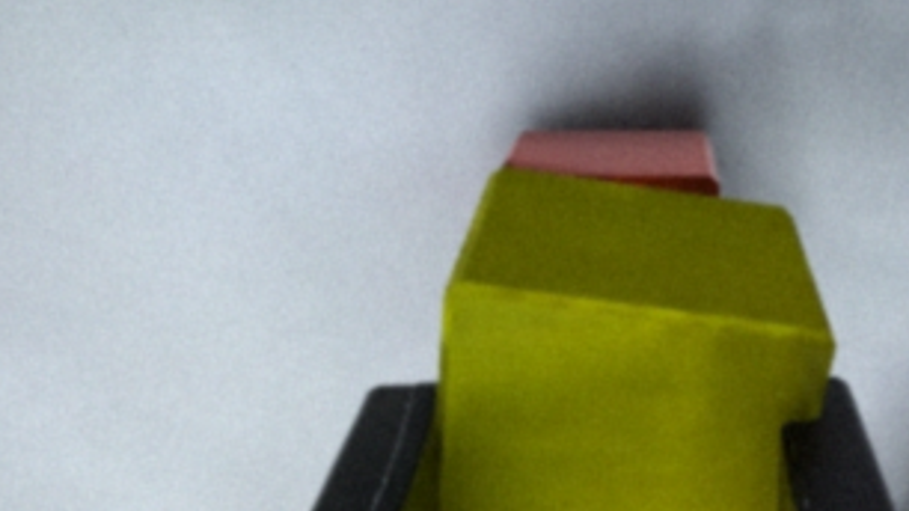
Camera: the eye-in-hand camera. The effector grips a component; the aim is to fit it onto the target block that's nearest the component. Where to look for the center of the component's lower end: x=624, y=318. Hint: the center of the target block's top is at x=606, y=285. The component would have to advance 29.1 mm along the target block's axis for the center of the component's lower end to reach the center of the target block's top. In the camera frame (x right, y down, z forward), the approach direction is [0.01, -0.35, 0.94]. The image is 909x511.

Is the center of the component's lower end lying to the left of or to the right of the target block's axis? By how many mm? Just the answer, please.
Right, 2.5 mm
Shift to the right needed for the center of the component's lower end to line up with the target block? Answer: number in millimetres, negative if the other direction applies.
-2.5
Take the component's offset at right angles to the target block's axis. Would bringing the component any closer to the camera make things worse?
Yes
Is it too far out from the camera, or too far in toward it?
Too far in toward the camera, 7.5 mm.
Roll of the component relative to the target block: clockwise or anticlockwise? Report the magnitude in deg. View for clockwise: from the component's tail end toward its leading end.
Clockwise, 9°
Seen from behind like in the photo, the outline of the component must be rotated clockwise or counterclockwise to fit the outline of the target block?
counterclockwise
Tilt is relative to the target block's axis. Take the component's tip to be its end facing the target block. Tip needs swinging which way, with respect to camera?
Away from the camera.
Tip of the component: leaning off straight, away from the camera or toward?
Toward
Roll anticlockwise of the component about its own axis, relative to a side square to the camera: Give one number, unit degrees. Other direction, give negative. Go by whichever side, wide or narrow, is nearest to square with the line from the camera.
-6
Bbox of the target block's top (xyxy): [488, 176, 720, 385]
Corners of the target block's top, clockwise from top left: x=488, y=176, x=720, y=176, x=716, y=385, x=499, y=385
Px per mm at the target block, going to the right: 7.6
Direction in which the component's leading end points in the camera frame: [0.00, -0.43, 0.90]
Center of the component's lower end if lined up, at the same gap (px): x=594, y=380
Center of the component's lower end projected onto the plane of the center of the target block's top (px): x=630, y=233
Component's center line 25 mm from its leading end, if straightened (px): x=617, y=433
